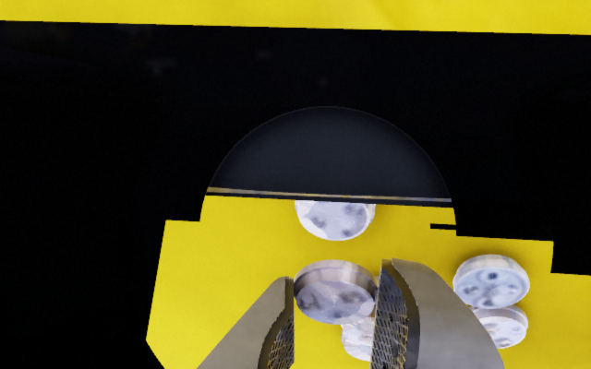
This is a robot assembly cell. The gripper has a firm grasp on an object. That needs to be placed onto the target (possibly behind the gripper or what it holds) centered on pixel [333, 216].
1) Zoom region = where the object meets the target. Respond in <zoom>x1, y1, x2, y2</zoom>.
<zoom>260, 149, 480, 369</zoom>
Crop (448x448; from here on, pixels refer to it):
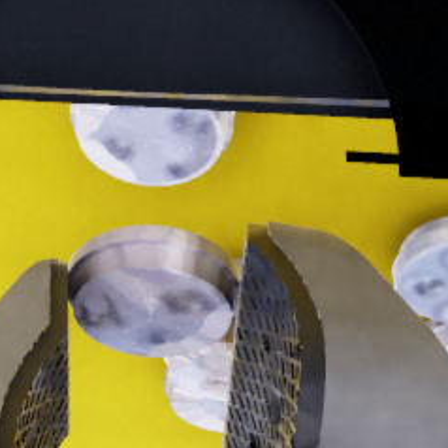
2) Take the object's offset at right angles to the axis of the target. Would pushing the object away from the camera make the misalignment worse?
Yes
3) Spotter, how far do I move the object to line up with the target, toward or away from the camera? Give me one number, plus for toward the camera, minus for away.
+11.9 mm
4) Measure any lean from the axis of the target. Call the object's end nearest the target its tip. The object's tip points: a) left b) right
a
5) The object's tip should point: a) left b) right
b
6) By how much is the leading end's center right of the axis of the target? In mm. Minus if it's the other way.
+3.1
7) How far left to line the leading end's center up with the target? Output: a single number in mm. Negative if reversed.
+3.1
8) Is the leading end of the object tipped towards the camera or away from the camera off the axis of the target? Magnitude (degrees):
1° towards
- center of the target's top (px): (148, 136)
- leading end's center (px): (153, 277)
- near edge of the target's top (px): (154, 80)
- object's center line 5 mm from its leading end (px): (151, 305)
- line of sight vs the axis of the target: 45°
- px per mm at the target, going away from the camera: 4.5
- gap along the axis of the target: 17.6 mm
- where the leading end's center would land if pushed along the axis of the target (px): (162, 189)
